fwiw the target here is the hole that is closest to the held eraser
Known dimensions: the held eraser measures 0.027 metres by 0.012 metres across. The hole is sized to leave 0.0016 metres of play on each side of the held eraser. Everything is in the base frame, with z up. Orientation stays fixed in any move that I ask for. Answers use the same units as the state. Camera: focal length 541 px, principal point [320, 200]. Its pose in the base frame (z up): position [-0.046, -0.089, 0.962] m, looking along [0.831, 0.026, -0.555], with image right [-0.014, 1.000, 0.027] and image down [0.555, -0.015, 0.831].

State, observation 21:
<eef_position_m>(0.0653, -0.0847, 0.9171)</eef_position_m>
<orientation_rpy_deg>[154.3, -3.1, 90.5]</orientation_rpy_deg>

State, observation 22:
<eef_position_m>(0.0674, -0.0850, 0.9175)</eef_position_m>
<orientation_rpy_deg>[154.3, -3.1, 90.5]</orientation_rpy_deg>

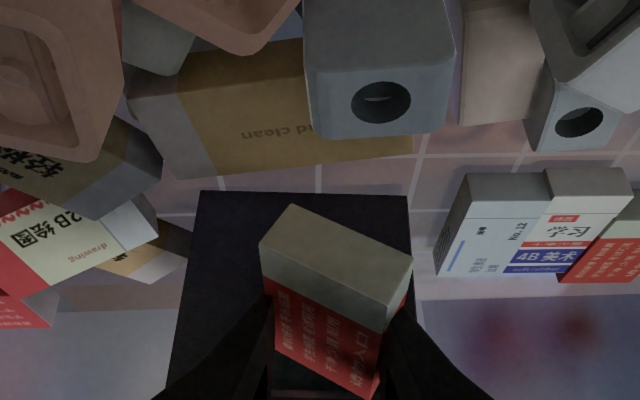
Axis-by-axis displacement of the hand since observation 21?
(0.0021, -0.0003, 0.0004)
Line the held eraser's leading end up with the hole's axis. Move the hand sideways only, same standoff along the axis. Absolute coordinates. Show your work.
Now at (0.0674, -0.0850, 0.9175)
Move by (0.0000, -0.0008, 0.0001)
x: 0.0674 + 0.0000 = 0.0674
y: -0.0850 - 0.0008 = -0.0858
z: 0.9175 + 0.0001 = 0.9176
Answer: (0.0674, -0.0858, 0.9176)
